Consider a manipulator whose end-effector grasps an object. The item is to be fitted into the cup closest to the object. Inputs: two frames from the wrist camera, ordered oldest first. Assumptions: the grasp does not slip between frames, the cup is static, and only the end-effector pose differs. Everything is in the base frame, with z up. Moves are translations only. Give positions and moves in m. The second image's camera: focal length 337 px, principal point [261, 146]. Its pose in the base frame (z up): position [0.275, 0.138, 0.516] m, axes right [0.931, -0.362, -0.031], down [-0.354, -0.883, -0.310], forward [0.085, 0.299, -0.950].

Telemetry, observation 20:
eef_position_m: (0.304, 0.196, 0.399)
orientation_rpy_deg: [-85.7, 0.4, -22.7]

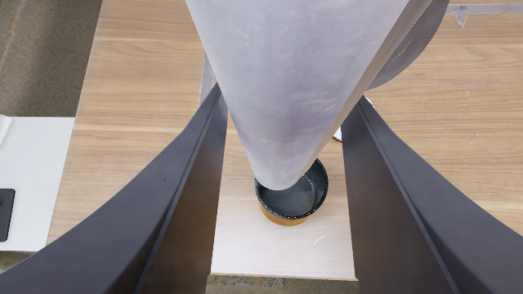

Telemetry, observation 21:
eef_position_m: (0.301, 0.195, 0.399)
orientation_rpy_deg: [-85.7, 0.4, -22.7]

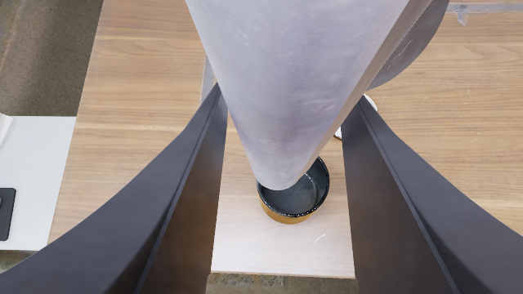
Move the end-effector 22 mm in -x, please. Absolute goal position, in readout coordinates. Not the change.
(0.279, 0.195, 0.399)

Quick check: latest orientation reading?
[-85.7, 0.4, -22.7]
